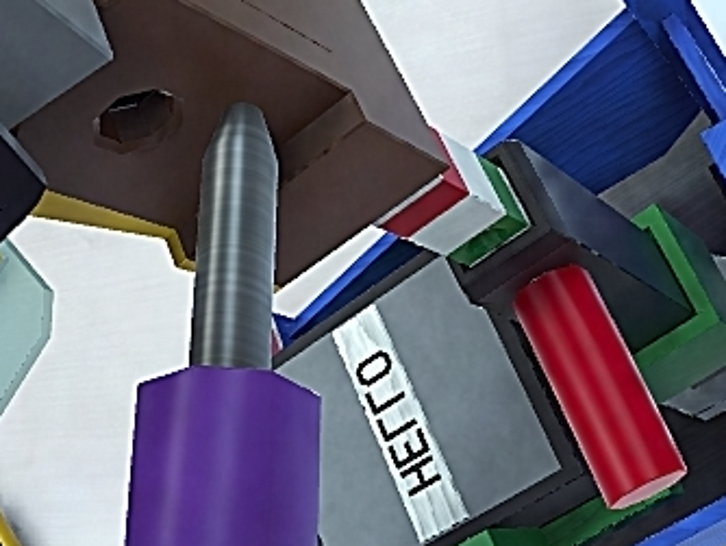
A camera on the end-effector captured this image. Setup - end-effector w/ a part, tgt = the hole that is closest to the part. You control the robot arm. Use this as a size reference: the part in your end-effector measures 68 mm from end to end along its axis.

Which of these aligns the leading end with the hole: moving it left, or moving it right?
Left
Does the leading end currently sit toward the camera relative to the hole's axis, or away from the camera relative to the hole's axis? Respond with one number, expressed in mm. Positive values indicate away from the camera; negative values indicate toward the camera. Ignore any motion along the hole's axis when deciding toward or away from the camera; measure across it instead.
2.0
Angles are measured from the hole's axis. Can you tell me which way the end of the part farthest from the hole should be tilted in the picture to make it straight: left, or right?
Right
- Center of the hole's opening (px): (138, 121)
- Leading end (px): (243, 112)
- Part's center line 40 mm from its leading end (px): (221, 516)
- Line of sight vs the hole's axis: 54 deg
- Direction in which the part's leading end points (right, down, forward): [0.04, -0.91, 0.41]
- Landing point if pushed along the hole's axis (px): (235, 94)
